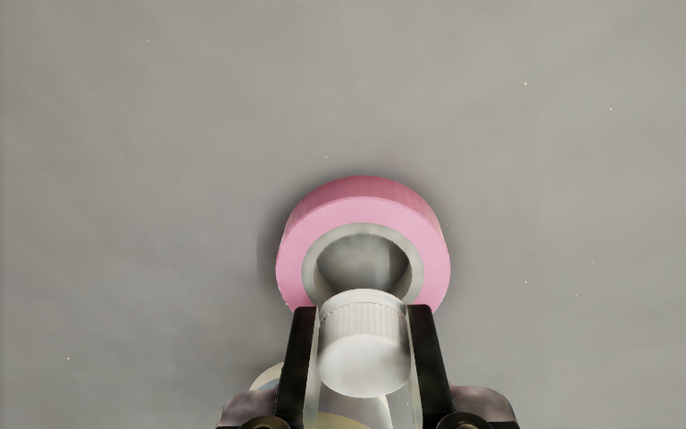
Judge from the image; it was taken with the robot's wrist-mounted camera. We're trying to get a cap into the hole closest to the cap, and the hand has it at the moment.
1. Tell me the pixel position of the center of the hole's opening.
(362, 276)
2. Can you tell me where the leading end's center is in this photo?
(363, 322)
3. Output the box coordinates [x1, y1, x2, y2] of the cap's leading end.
[315, 287, 411, 353]
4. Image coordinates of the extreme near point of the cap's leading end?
(363, 287)
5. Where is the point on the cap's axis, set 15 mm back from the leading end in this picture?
(364, 365)
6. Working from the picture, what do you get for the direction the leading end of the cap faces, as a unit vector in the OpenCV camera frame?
[0.02, -0.57, 0.82]
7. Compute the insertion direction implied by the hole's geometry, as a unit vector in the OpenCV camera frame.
[0.03, -0.46, 0.89]
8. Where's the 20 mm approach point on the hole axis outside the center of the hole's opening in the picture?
(362, 320)
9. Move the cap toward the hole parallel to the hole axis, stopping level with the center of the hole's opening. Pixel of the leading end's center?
(363, 301)
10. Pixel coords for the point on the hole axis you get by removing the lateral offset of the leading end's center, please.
(362, 296)
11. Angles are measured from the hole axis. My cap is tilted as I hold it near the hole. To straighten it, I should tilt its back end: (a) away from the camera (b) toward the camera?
b
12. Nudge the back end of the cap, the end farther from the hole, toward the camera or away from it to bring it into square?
Toward the camera
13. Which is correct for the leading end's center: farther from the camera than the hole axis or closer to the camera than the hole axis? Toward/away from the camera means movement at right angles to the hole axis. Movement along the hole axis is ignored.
farther
